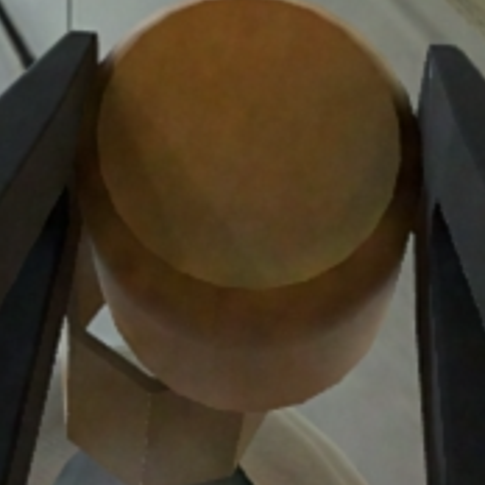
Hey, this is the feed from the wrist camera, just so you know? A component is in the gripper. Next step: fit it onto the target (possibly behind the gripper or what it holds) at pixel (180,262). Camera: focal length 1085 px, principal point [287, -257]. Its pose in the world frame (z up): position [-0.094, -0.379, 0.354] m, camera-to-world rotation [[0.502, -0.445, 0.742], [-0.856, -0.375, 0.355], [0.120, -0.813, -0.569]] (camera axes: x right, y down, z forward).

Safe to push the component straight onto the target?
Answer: No. Swing the component's tail end 11 degrees away from the camera, pivoting on its leading end. Move the component 7.3 mm left. Then guide it straight on.
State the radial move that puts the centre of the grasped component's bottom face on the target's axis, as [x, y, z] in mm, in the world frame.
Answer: [-3.9, 6.3, 0.0]
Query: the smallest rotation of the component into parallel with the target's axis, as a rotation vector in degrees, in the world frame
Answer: [-4, 10, 0]
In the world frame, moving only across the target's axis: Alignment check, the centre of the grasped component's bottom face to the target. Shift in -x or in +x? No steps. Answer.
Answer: -x
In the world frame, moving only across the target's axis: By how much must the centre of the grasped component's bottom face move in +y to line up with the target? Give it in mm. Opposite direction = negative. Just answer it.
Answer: 6.3
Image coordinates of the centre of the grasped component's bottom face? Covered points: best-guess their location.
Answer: [248, 242]
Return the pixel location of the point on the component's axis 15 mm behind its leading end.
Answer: [257, 188]
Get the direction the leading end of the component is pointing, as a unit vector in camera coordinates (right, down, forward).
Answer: [-0.09, 0.70, 0.71]
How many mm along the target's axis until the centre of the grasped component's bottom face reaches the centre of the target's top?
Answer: 4.7 mm
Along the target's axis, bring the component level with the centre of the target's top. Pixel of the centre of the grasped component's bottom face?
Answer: [244, 265]
